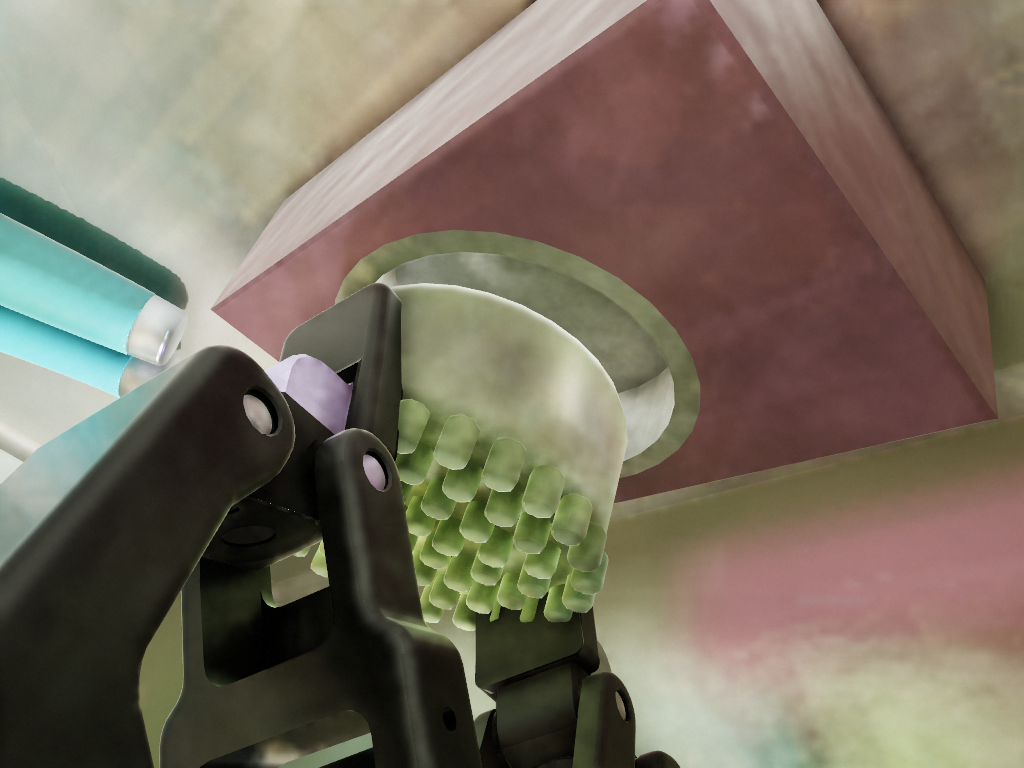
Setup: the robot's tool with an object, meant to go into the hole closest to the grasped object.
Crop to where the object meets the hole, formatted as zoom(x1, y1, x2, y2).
zoom(210, 30, 790, 610)
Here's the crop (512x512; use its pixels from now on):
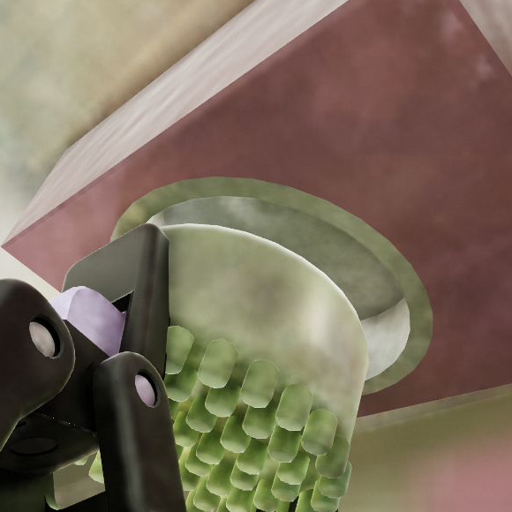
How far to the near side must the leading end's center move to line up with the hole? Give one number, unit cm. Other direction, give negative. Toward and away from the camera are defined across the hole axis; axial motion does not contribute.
0.33
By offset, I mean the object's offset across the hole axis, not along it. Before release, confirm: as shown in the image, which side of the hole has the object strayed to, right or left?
Left
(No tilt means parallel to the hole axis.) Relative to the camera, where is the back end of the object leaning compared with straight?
Toward the camera
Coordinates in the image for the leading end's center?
[233, 319]
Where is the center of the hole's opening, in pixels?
[265, 305]
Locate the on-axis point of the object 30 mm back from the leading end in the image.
[188, 435]
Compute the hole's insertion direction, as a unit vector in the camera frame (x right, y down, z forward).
[0.27, -0.76, 0.59]
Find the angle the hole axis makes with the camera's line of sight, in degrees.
53°
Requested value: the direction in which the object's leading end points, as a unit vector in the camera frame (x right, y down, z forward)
[0.26, -0.74, 0.61]
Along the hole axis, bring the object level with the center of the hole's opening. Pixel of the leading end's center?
[239, 305]
